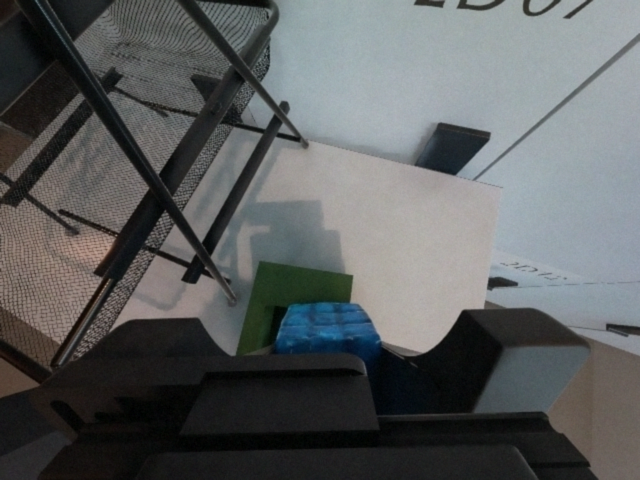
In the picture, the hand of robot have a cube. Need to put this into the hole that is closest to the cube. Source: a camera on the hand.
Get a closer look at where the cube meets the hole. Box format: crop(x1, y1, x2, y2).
crop(200, 200, 480, 480)
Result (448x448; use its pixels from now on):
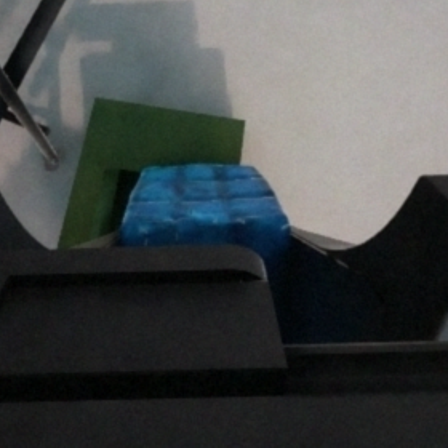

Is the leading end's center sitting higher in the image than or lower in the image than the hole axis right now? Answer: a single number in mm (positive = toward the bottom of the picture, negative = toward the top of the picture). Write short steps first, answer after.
Leading end at (201, 219), hole at (147, 234)
Gap along the axis ≈ 10.9 mm
Pushed straight in, it lands at (202, 215)
Its miss has a component of 19.9 px toward the top of the picture
Scale that way ≈ 1.96 px/mm
Offset = 19.9 / 1.96 = 10.2 mm
Answer: -10.2

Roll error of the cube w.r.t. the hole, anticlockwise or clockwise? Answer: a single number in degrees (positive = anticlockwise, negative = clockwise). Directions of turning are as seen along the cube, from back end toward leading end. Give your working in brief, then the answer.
Across its leading end, its midline runs from (144, 220) to (257, 217)
Matched to the hole, that would run from (145, 210) to (257, 227)
So it's rolled about 10° anticlockwise
Answer: +10

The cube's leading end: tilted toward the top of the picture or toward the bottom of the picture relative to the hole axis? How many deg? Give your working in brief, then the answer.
Leading end at (201, 219)
20 mm back along its center line: (202, 239)
If it were straight, that would be at (198, 227)
The difference has a component of 12.6 px toward the bottom of the picture
At about 2.38 px/mm, that's 12.6 / 2.38 = 5.3 mm
Its back end leans asin(5.3 / 20) = 15° that way, so its leading end points toward the top of the picture
Answer: up, 15°
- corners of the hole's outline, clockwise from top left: (105, 165), (214, 185), (196, 314), (77, 285)
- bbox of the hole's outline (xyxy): [77, 165, 214, 314]
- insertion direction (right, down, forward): [0.09, 0.29, 0.95]
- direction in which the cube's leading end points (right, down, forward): [0.00, 0.03, 1.00]
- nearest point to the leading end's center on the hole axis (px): (142, 239)
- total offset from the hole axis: 32.9 mm
